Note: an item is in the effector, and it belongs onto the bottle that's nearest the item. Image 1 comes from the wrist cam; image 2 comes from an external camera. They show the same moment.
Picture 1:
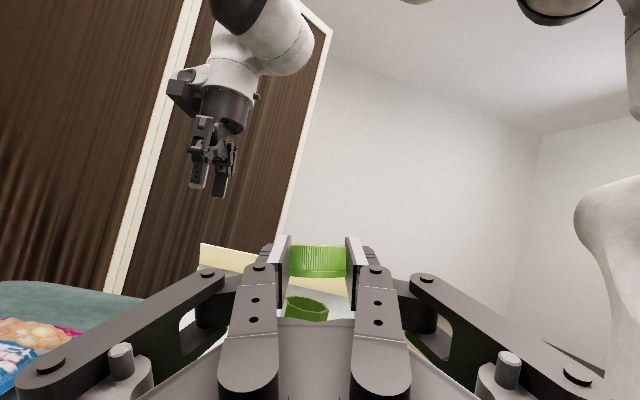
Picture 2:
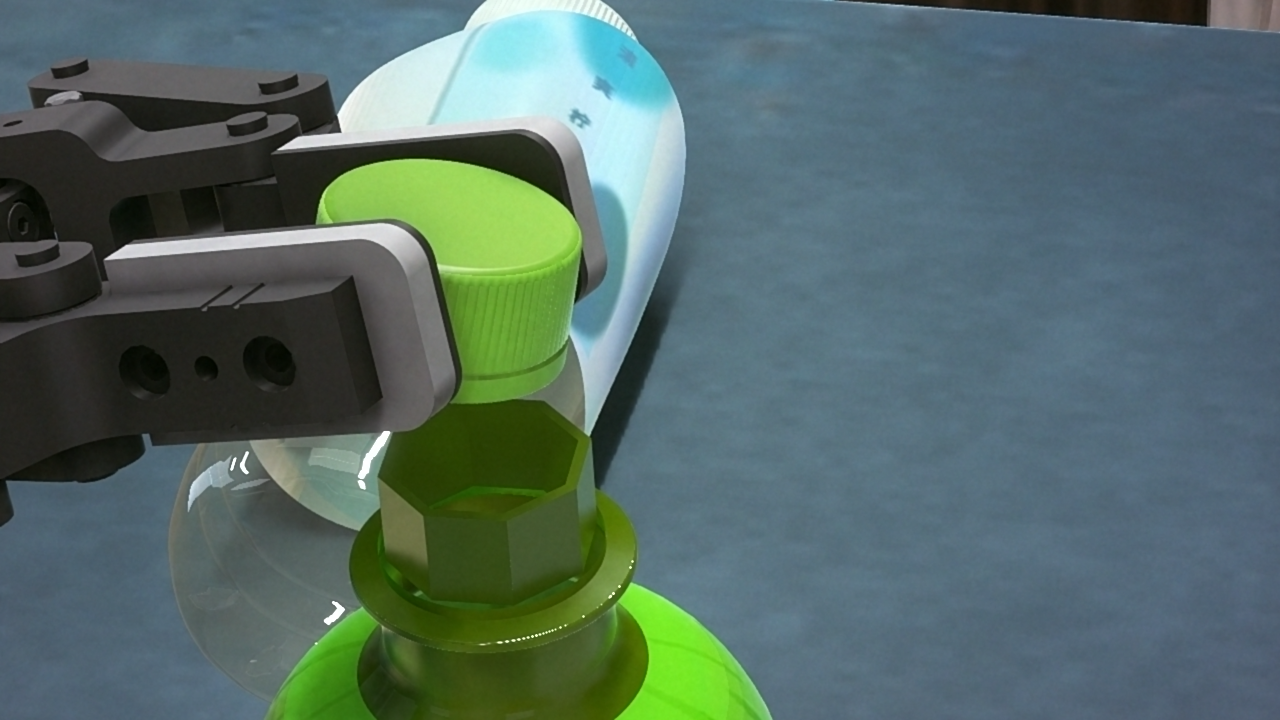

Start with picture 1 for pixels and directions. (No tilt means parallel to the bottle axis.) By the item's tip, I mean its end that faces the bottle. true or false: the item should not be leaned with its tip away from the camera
false
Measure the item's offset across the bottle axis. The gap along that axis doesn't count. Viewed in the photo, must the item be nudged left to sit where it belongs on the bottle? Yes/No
Yes
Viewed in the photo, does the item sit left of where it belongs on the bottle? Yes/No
No
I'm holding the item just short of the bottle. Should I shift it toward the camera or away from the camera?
I should shift it away from the camera.
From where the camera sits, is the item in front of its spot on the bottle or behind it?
in front
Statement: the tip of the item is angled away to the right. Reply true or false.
true
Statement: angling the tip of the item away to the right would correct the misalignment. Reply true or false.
false
